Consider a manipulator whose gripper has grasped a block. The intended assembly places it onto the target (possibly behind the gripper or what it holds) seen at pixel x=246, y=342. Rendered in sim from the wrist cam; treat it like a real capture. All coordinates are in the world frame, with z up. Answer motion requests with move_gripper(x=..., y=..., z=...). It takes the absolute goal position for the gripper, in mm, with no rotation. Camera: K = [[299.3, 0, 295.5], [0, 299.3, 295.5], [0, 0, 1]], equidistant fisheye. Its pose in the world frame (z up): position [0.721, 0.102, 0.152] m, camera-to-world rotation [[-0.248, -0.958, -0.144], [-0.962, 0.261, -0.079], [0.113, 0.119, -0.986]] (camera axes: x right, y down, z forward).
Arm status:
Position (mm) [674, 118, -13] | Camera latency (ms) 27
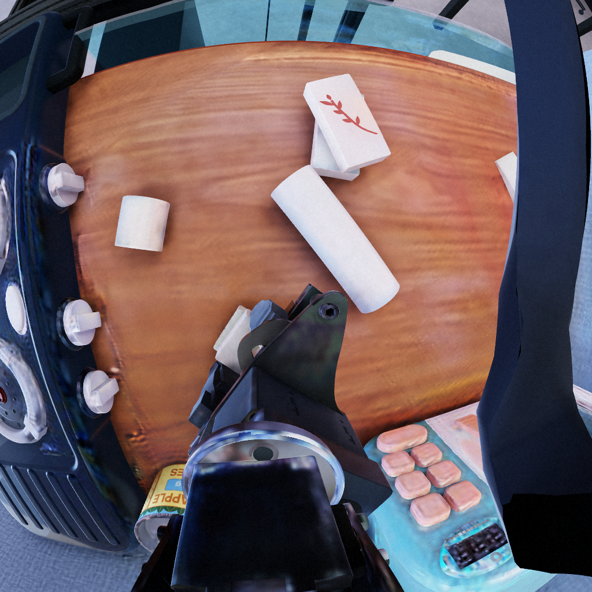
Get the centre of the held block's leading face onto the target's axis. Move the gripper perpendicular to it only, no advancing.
move_gripper(x=675, y=122, z=-13)
